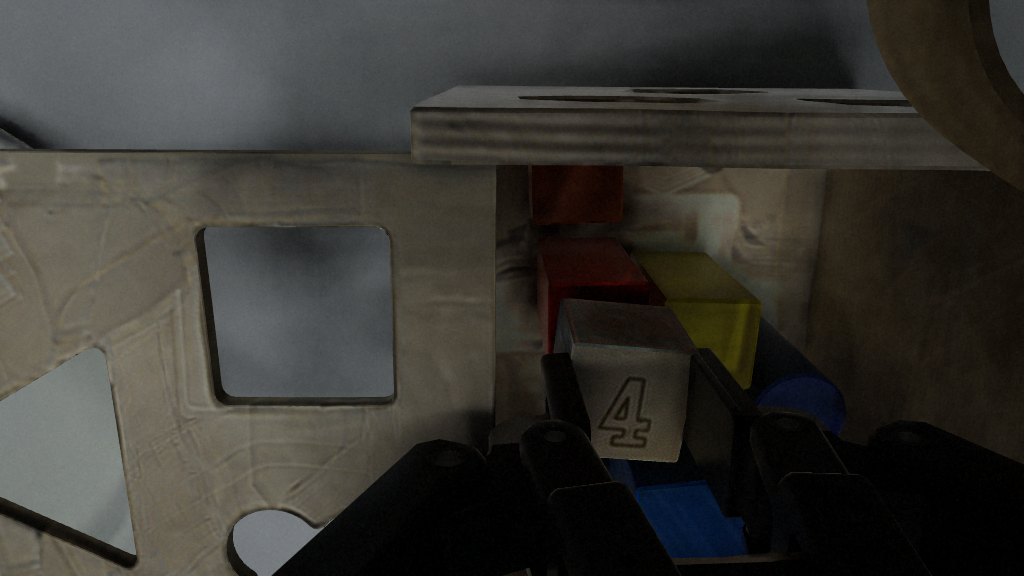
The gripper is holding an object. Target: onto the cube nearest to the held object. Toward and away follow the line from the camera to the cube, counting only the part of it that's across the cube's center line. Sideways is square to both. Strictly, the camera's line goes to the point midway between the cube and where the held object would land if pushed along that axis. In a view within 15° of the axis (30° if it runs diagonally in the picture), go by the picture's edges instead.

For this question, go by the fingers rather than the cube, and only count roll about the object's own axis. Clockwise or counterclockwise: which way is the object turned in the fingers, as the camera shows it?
clockwise

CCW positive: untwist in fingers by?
+8°

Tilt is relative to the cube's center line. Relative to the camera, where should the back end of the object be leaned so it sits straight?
Toward the camera

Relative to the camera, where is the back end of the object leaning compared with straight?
Away from the camera

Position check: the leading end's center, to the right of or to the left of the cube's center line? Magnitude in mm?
0 mm

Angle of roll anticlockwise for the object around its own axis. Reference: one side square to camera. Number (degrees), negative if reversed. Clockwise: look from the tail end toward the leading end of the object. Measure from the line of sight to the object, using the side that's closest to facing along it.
-27

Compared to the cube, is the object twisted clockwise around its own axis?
yes

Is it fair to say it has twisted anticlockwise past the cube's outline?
No
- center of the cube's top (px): x=598, y=330
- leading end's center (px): x=607, y=352
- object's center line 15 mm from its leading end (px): x=618, y=379
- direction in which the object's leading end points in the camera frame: [-0.04, -0.36, 0.93]
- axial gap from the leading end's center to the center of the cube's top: 17 mm
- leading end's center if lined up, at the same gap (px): x=606, y=352
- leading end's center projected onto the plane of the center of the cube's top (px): x=599, y=330
